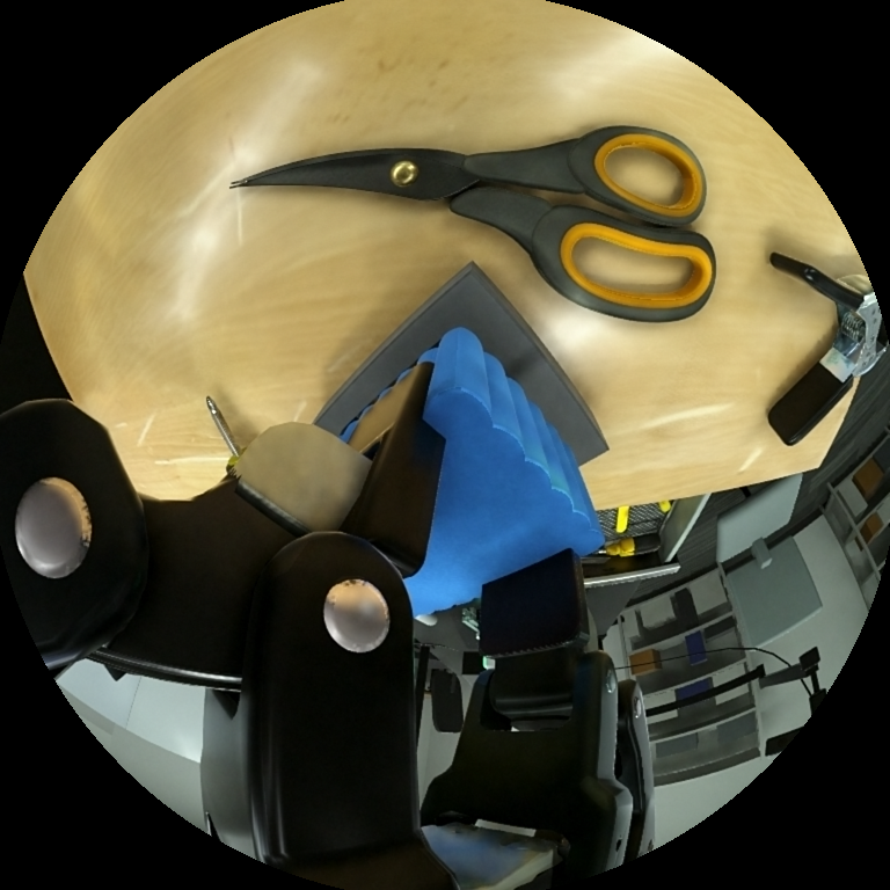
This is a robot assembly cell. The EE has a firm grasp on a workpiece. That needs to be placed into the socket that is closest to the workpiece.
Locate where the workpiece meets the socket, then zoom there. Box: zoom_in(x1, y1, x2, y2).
zoom_in(180, 100, 680, 600)
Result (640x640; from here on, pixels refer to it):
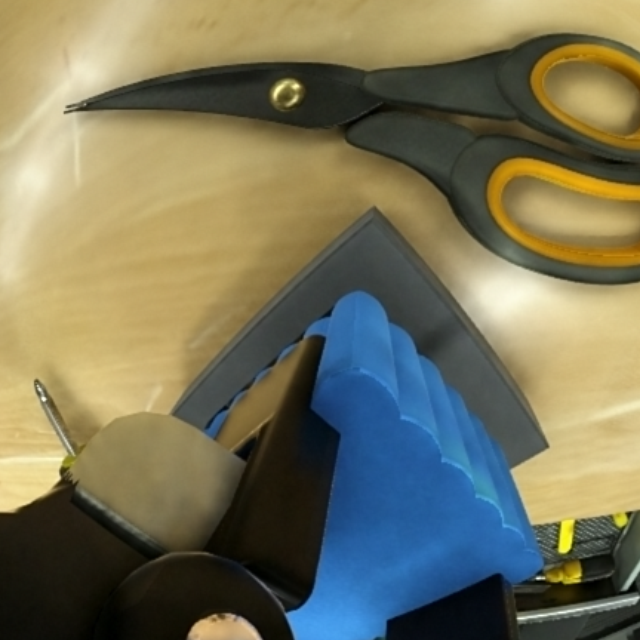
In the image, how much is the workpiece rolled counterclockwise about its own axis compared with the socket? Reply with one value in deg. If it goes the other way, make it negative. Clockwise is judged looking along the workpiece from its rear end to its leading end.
0
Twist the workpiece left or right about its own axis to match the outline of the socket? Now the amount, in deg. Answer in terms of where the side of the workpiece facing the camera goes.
0°
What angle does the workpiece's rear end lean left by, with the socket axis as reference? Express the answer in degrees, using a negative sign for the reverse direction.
-1
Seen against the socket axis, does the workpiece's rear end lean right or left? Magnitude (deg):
right, 1°
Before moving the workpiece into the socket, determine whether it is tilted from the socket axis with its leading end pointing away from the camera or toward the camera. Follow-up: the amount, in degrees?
away, 2°
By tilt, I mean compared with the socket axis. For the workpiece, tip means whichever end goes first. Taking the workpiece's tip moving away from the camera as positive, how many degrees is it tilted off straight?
2°
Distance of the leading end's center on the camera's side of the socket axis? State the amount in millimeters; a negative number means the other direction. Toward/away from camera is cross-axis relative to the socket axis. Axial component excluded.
13.7
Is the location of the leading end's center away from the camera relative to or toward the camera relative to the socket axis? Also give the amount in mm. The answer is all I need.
toward, 13.7 mm
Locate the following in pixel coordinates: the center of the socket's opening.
(327, 427)
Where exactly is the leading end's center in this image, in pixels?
(322, 466)
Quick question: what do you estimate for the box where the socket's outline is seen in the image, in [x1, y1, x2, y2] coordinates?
[197, 288, 473, 517]
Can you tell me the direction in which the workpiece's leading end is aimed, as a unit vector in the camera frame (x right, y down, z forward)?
[0.06, -0.61, 0.79]
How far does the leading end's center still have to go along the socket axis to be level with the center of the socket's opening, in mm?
30.3 mm
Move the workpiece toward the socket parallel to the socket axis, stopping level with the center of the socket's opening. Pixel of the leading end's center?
(336, 388)
